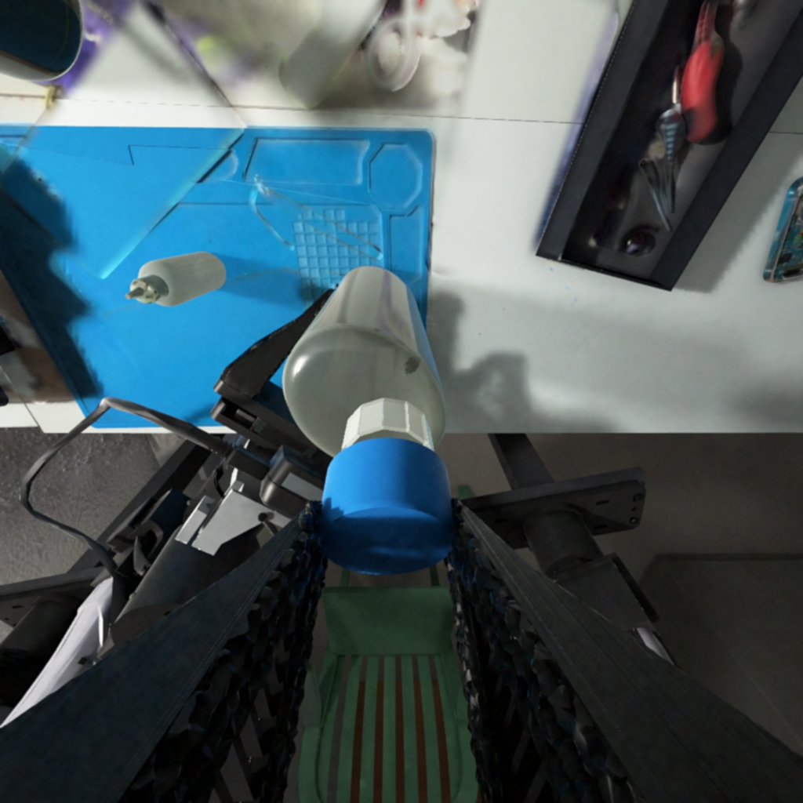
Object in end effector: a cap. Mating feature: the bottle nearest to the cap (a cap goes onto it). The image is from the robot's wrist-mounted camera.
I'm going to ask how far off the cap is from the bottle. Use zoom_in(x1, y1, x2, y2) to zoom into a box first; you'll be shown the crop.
zoom_in(280, 400, 470, 590)
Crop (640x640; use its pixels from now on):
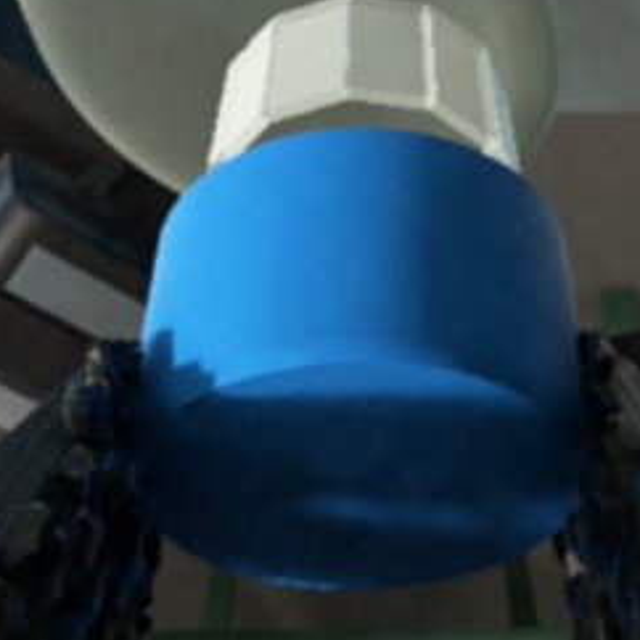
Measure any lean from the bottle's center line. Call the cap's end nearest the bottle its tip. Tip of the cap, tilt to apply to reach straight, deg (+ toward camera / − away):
-10°
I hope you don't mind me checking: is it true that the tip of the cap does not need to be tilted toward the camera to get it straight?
Yes
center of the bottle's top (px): (362, 222)
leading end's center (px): (363, 269)
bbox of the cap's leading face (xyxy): [159, 127, 565, 381]
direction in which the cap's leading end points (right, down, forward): [-0.03, -0.64, 0.77]
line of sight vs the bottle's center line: 41 deg
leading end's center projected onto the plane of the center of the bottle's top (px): (364, 222)
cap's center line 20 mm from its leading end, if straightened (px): (361, 448)
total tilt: 10 deg
